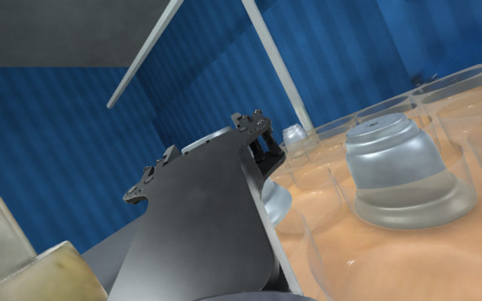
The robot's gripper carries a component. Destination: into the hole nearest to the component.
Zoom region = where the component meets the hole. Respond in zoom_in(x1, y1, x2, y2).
zoom_in(80, 41, 340, 301)
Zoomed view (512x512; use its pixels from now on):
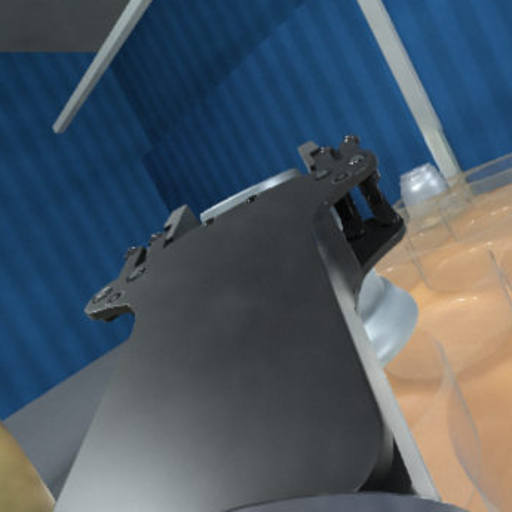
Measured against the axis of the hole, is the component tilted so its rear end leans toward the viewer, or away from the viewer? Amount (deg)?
0°
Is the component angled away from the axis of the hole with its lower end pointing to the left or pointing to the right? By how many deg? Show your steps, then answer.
Lower end at x=328, y=345
50 mm back along its center line: x=281, y=252
If it were straight, that would be at x=280, y=252
The difference has a component of 0.3 px to the right
At about 2.16 px/mm, that's 0.3 / 2.16 = 0.1 mm
Its rear end leans asin(0.1 / 50) = 0° that way
=> 0°
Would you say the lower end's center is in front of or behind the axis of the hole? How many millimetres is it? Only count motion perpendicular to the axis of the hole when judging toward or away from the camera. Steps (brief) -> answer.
Lower end at x=328, y=345, hole at x=338, y=387
Gap along the axis ≈ 16.7 mm
Pushed straight in, it lands at x=344, y=375
Its miss has a component of 7.7 px away from the viewer
Scale that way ≈ 1.05 px/mm
Offset = 7.7 / 1.05 = 7.3 mm
=> behind, 7.3 mm
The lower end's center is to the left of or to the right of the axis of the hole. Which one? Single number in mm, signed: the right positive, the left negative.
4.9
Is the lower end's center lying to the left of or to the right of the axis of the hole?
right
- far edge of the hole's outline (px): x=319, y=348
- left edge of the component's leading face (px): x=241, y=395
